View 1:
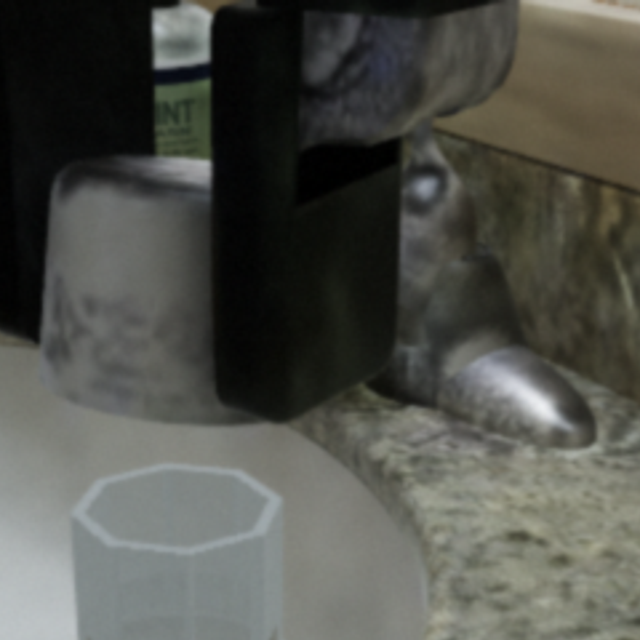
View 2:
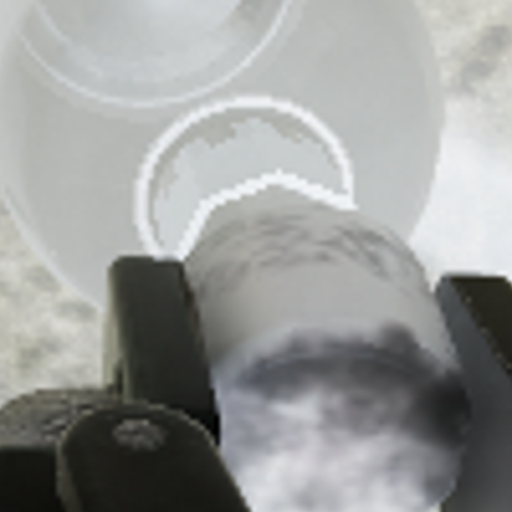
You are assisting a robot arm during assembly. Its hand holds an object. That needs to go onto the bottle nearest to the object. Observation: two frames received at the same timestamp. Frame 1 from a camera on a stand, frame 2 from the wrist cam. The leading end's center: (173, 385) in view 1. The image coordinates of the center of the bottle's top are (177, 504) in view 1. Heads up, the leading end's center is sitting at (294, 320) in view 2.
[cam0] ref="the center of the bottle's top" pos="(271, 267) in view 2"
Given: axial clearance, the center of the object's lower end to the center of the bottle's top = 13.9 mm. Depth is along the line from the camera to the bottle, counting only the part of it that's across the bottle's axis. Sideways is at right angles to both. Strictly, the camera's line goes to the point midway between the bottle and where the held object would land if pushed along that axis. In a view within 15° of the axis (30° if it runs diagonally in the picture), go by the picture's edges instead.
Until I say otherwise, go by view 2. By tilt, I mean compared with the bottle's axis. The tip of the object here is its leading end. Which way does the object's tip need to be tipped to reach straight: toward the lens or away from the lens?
Away from the lens, by 9°.
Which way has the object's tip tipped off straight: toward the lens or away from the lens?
Toward the lens, by 9°.
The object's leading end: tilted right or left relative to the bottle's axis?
Right
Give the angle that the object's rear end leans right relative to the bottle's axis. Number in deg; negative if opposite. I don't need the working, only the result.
-5
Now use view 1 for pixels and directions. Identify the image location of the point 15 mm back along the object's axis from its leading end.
(187, 244)
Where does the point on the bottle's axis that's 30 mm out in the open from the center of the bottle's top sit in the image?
(169, 238)
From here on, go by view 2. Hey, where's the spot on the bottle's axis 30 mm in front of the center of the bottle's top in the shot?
(320, 387)
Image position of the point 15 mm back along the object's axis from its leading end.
(314, 407)
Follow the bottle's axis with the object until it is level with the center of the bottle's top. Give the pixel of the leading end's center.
(273, 269)
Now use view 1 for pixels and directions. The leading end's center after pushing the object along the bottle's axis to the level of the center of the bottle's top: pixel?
(176, 503)
